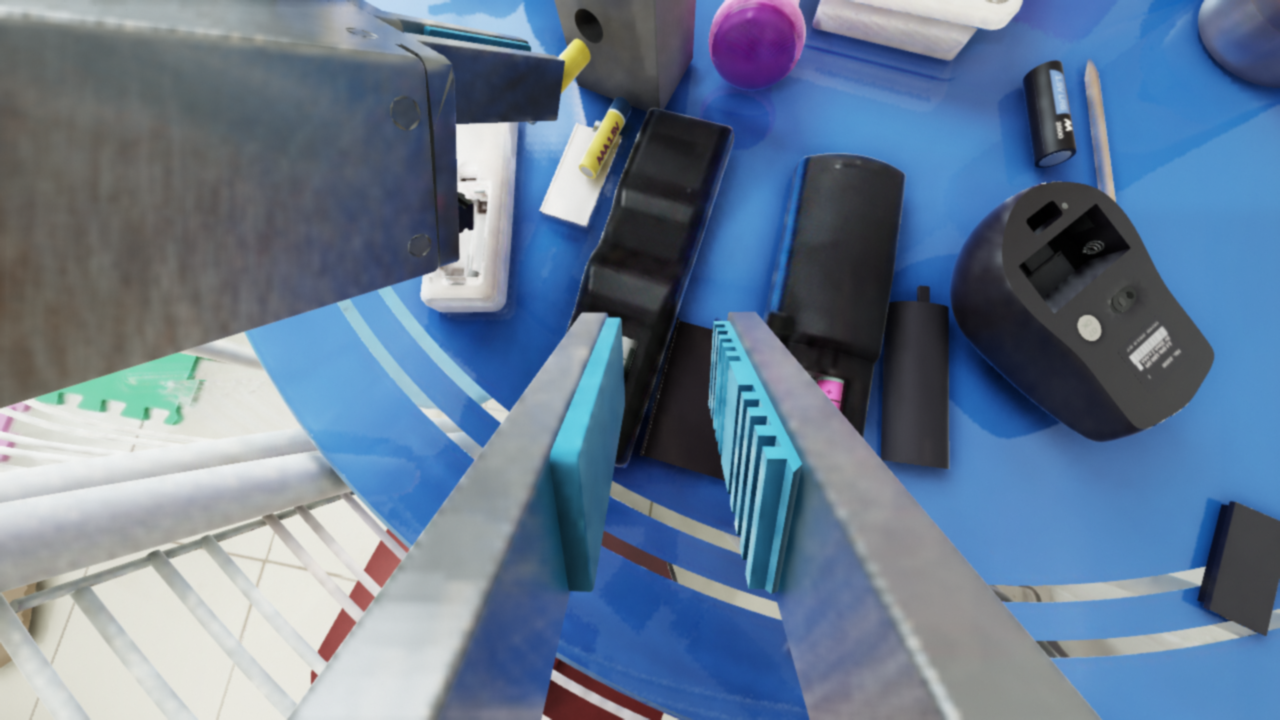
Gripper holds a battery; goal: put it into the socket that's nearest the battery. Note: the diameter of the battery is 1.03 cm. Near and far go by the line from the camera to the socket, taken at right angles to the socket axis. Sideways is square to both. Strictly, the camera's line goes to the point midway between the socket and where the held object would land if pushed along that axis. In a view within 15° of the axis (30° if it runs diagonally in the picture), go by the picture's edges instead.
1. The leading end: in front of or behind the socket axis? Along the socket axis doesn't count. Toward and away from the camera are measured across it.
Behind
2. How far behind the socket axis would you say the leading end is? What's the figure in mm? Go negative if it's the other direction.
3
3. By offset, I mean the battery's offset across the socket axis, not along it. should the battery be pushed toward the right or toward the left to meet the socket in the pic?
toward the left
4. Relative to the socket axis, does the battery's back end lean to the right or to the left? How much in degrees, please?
Left, 7.3°
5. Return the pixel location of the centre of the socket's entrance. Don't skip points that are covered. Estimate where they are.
[588, 26]
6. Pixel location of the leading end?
[582, 50]
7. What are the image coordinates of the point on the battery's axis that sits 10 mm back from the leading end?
[569, 64]
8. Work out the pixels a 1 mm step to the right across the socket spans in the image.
2.6
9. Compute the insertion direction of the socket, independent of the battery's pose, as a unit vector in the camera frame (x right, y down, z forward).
[0.46, -0.88, 0.13]
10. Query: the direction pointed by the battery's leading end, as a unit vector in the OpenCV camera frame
[0.57, -0.81, 0.16]
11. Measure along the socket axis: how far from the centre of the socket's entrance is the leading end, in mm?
9 mm
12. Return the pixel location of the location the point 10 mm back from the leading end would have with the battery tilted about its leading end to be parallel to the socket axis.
[571, 66]
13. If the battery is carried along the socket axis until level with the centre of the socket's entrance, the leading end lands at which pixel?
[591, 35]
